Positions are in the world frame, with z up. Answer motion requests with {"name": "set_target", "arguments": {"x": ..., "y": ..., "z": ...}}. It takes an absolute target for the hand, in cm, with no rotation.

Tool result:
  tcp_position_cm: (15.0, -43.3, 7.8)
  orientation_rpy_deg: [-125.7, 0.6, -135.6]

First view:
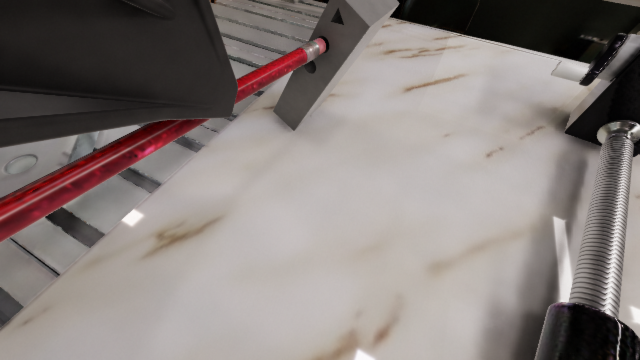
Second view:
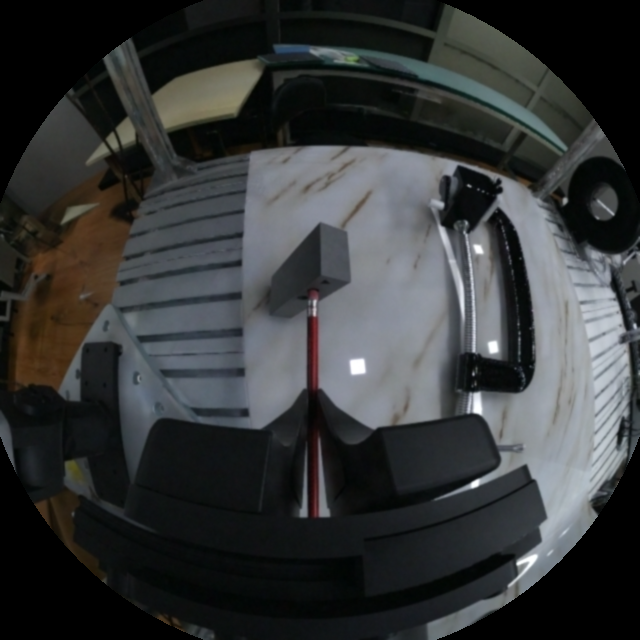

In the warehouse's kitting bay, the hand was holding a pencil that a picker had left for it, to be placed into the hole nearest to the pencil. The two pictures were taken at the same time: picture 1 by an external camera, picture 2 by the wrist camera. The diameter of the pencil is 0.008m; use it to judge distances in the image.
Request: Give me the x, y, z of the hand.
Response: (15.0, -43.3, 7.8)
